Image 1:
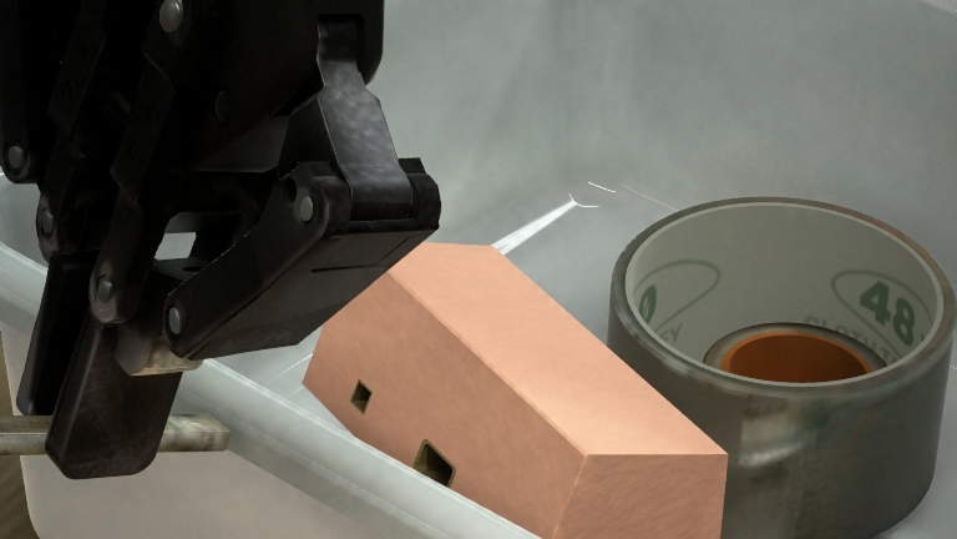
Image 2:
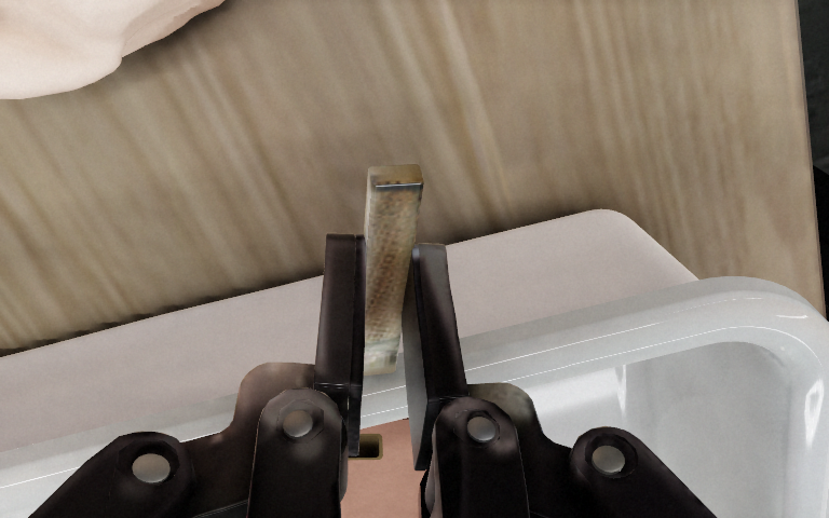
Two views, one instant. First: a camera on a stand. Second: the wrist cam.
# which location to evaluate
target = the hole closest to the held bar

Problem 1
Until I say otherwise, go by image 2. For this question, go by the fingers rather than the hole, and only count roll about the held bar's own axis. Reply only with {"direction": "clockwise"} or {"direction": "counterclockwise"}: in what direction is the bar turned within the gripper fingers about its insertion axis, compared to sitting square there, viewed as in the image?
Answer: {"direction": "counterclockwise"}
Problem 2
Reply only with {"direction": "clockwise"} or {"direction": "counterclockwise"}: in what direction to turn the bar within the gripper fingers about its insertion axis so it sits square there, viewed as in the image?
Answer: {"direction": "clockwise"}
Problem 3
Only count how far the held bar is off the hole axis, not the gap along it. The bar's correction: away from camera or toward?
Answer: Away from the camera.
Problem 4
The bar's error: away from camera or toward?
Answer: Toward the camera.
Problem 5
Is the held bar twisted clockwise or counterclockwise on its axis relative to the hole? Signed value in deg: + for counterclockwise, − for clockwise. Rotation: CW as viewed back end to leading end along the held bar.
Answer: 6.7
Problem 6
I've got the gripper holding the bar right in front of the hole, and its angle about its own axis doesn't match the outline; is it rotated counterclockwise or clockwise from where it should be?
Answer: It's rotated 6.7° counterclockwise from where it should be.
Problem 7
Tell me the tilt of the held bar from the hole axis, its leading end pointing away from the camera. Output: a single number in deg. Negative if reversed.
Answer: -1.0
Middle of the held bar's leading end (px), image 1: (218, 432)
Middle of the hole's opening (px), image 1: (434, 469)
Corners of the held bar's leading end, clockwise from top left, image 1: (209, 411), (232, 430), (227, 452), (203, 433)
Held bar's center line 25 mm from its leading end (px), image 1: (116, 433)
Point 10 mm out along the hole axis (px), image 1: (398, 469)
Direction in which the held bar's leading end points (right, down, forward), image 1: [0.77, 0.02, 0.64]
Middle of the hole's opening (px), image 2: (360, 446)
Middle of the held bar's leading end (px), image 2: (374, 366)
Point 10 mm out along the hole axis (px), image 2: (362, 431)
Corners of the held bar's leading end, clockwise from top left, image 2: (353, 359), (392, 355), (396, 373), (356, 377)
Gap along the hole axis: 61 mm
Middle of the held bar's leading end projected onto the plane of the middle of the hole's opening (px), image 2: (362, 475)
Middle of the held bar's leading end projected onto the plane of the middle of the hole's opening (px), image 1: (447, 433)
